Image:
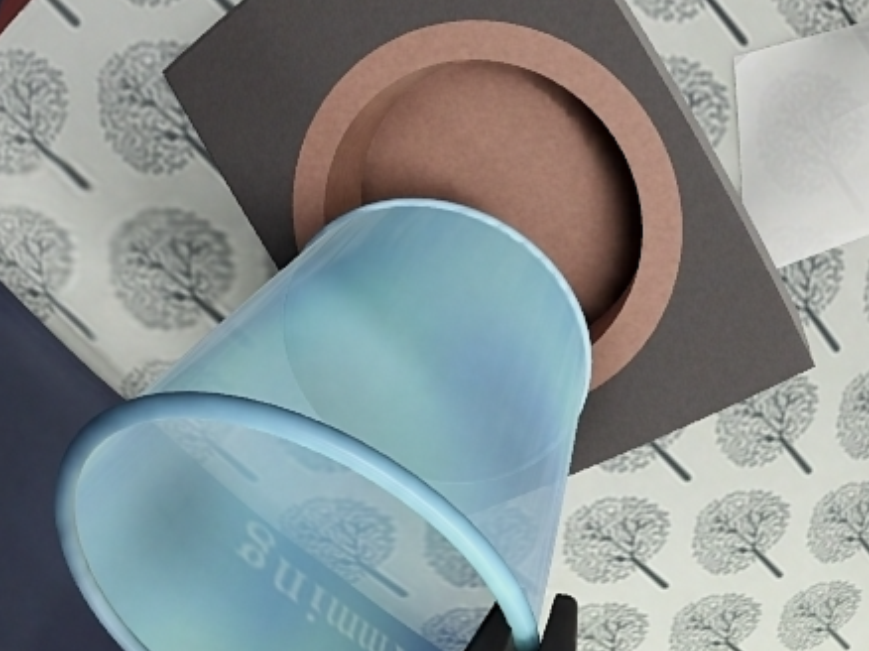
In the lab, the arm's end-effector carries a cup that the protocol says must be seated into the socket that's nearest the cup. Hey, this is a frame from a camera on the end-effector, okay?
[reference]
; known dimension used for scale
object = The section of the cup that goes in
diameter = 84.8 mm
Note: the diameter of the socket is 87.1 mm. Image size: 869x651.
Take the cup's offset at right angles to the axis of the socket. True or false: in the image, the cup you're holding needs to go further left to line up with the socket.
False
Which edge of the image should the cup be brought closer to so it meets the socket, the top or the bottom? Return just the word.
top
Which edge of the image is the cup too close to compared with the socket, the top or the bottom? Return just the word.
bottom
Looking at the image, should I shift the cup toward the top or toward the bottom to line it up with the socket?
Shift it toward the top of the image.
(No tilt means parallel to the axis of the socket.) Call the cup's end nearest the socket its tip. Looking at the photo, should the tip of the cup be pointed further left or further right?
It should be pointed further right.
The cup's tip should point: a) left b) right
b
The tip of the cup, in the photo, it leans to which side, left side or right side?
left
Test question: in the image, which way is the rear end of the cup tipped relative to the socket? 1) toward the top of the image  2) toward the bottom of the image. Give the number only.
2
